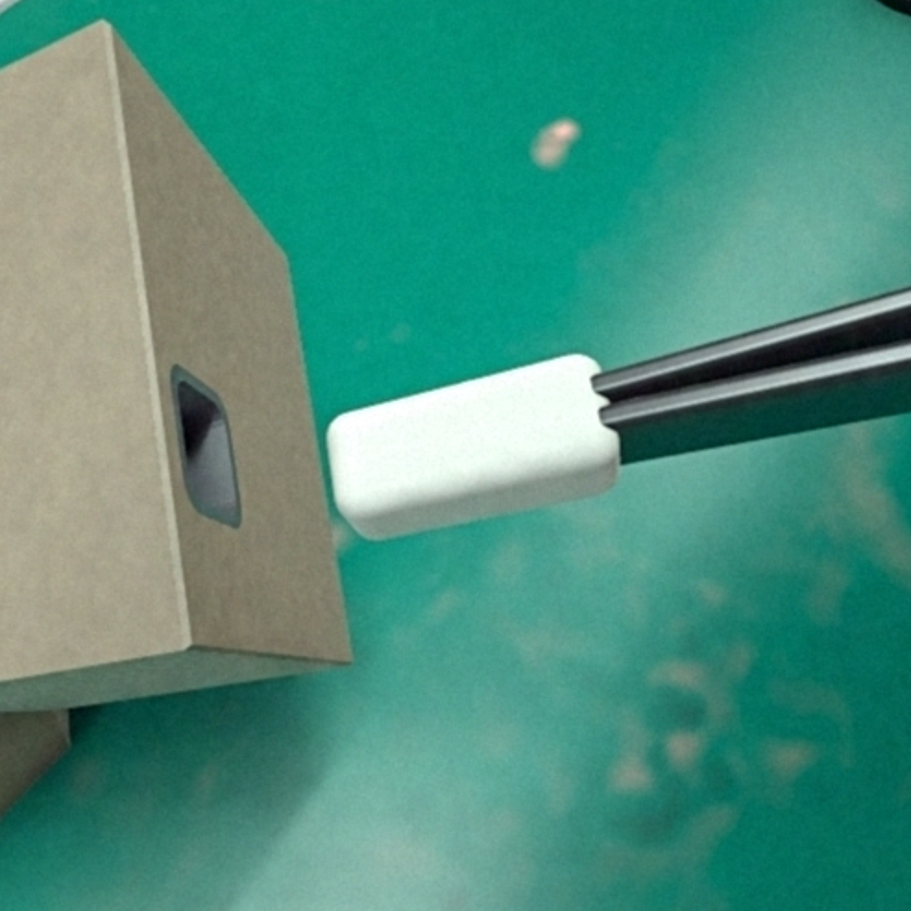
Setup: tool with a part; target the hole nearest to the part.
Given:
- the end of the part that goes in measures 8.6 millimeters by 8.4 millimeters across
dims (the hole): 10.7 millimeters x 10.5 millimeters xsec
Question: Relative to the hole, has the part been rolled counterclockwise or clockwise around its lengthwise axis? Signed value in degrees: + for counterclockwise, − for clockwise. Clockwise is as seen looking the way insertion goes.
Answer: -8

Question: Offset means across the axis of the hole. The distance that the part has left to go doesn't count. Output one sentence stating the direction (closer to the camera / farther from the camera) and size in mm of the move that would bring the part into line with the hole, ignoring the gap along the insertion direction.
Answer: Move it 3.9 mm farther from the camera.

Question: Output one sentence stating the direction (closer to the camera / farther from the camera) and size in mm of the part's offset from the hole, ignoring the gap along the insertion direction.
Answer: The part is 3.9 mm closer to the camera.

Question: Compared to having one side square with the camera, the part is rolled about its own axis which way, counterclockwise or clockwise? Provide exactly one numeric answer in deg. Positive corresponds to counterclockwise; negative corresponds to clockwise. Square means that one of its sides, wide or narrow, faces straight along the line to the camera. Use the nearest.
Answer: -22

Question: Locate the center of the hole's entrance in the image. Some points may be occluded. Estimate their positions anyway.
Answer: [208, 449]

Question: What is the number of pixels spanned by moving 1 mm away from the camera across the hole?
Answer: 3.9

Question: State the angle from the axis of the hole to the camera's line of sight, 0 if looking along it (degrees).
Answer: 71 degrees

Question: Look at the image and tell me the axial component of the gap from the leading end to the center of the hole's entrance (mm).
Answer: 11.2 mm

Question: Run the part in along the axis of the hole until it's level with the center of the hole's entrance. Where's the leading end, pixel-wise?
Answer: [207, 514]

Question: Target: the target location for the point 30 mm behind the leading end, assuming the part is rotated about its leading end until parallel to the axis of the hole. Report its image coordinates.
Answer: [800, 376]

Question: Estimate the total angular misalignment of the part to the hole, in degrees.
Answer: 1 degree
